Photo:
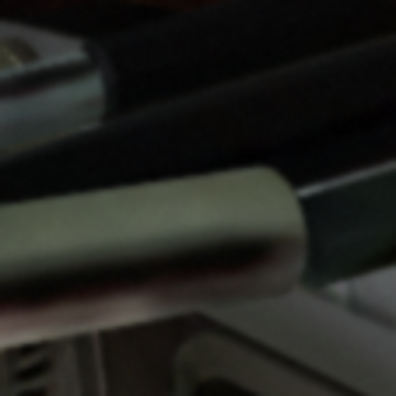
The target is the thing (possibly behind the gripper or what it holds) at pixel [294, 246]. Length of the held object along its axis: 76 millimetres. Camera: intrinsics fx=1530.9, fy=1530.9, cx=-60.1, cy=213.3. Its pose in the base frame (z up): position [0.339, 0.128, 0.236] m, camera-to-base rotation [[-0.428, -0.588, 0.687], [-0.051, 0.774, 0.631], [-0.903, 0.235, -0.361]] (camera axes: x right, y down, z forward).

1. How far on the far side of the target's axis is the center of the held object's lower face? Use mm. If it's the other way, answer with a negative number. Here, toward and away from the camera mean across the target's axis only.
2.3
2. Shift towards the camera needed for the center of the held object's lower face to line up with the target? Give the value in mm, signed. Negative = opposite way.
2.3
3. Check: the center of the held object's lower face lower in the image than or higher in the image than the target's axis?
Higher
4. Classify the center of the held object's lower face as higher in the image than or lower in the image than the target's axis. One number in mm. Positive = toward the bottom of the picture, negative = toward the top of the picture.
-2.1
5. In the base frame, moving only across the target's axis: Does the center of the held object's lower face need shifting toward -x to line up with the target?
Yes
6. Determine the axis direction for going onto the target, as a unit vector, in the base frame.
[0.00, 0.00, -1.00]
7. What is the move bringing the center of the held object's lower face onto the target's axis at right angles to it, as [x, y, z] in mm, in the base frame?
[-3.0, -0.3, 0.0]
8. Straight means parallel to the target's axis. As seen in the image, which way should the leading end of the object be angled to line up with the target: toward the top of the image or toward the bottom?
top
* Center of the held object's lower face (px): (267, 231)
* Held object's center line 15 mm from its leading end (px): (128, 255)
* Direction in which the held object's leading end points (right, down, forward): [0.92, -0.14, 0.36]
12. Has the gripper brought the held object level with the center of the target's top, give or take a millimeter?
Yes
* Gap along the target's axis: 0.9 mm
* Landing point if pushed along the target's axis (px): (275, 229)
